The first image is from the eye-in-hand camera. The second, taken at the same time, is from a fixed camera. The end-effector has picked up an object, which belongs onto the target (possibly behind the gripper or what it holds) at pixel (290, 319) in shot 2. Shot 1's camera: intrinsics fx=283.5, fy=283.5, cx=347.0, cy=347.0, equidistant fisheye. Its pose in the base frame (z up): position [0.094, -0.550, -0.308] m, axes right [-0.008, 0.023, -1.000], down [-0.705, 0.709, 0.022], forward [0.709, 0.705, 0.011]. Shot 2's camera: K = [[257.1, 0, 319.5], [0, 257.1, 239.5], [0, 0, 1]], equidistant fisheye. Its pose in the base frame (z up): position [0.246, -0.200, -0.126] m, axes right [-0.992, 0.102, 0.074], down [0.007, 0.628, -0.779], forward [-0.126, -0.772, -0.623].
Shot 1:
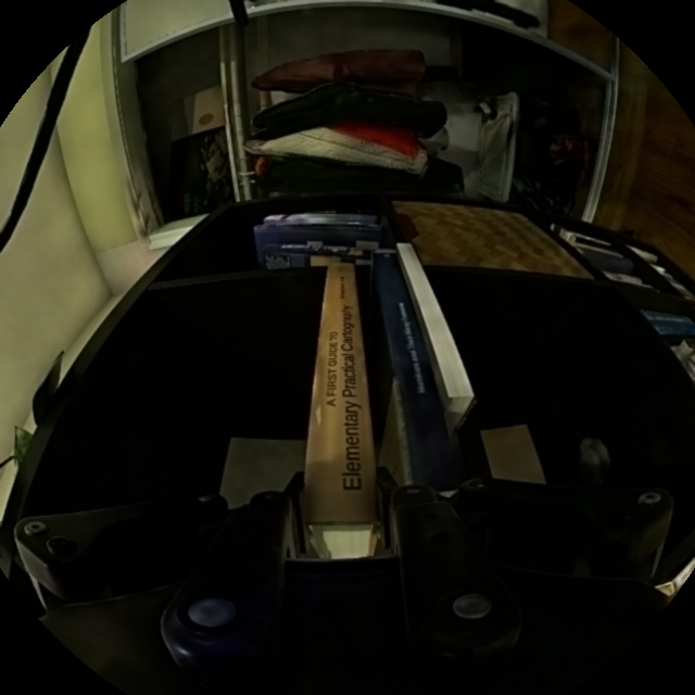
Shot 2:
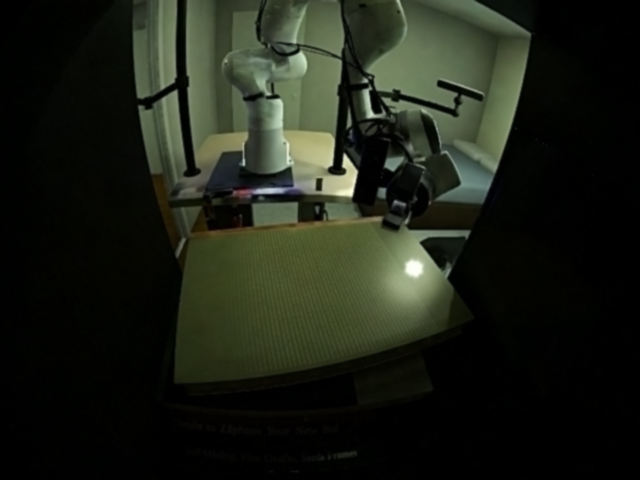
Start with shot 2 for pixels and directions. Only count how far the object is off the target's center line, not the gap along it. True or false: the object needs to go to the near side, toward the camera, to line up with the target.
True

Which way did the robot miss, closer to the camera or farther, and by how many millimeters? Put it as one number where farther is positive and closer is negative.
+19 mm

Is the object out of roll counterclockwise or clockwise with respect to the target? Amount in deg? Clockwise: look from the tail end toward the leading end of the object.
9.3° counterclockwise

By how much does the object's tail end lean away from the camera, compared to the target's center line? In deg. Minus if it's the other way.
-0.3

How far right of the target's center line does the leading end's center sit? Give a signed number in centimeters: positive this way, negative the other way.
2.4

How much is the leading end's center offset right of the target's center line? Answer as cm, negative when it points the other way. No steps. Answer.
2.4

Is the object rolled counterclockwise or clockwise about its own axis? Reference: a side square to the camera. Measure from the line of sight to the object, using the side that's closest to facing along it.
Counterclockwise

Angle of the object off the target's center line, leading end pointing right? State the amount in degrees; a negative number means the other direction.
-0.8
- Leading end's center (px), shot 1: (361, 411)
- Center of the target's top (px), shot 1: (377, 396)
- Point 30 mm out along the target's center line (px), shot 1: (345, 397)
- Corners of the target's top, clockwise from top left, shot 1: (371, 248), (408, 495), (378, 539), (367, 364)
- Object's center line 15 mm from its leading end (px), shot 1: (343, 412)
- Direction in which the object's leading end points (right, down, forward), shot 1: [1.00, -0.04, -0.01]
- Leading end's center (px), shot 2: (317, 294)
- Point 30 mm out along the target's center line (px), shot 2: (290, 299)
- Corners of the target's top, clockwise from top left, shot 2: (194, 256), (383, 254), (434, 390), (154, 400)
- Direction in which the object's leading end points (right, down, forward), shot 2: [-0.09, 0.77, 0.63]
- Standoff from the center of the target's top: 1.6 cm
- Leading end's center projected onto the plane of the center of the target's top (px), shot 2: (316, 304)
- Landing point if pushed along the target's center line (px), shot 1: (381, 410)

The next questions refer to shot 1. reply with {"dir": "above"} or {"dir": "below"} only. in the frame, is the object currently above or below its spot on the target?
{"dir": "below"}

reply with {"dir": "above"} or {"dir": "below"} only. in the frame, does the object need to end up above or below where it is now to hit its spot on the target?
{"dir": "above"}

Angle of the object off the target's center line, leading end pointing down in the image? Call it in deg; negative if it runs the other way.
-0.8
